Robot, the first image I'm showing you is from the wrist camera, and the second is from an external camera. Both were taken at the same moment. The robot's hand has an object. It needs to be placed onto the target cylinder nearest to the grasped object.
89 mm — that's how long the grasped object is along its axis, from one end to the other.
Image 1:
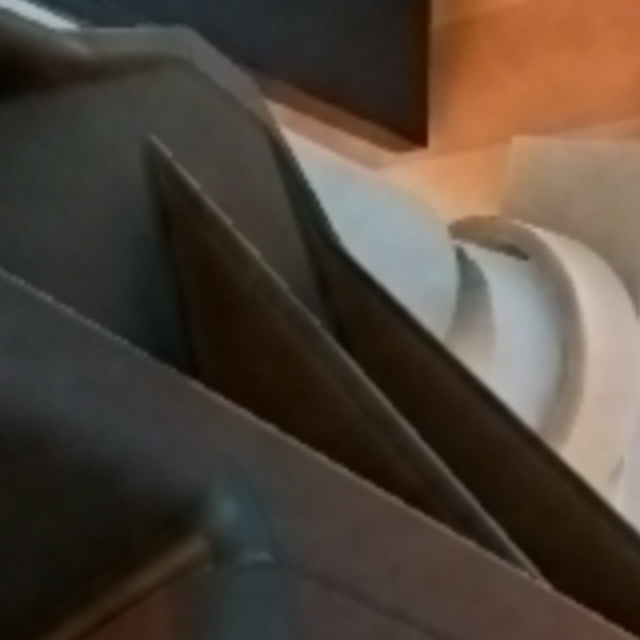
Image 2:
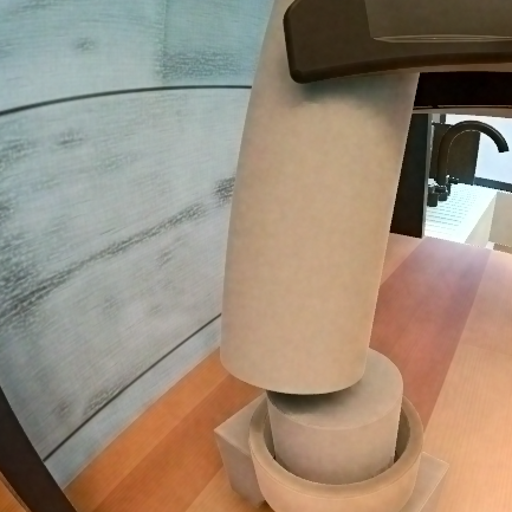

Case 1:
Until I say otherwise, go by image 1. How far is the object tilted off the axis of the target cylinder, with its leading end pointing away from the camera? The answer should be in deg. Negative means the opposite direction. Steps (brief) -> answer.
If it were straight, the object would be seen about 44° from end-on
It's seen about 29° from end-on
Its back end leans 44 - 29 = 15° toward the camera, so its leading end points away from the camera
So: 15
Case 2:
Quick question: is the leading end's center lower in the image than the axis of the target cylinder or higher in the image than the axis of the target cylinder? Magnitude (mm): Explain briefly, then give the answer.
Leading end at [364, 285], target cylinder at [412, 341]
Gap along the axis ≈ 5.3 mm
Pushed straight on, it lands at [389, 290]
Its miss has a component of 45.0 px up in the image
Scale that way ≈ 7.58 px/mm
Offset = 45.0 / 7.58 = 5.9 mm
So: Higher, 5.9 mm
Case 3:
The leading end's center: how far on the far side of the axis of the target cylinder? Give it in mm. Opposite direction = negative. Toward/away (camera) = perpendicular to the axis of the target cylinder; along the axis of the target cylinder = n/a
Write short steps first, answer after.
Image 1: leading end at [364, 285], target cylinder at [412, 341]
Image 2: leading end at [292, 360], target cylinder at [334, 378]
Let g be the gap along the axis, d the offset away from image 1's camera, and s the offset downward in image 1
s ≈ -5.9 mm
In image 1 it looks 7.8 mm out along the axis: 0.66 g + 0.75 d + 0.02 s = 7.8
In image 2 it looks 3.5 mm out along the axis: 0.78 g - 0.49 d - 0.38 s = 3.5
Solving: g = 5.3 mm, d = 5.9 mm
So: 5.9
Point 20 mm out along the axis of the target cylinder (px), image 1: [308, 322]
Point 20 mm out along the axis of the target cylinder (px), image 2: [335, 290]
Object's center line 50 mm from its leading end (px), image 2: [332, 99]
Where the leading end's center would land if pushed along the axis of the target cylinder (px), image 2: [294, 381]
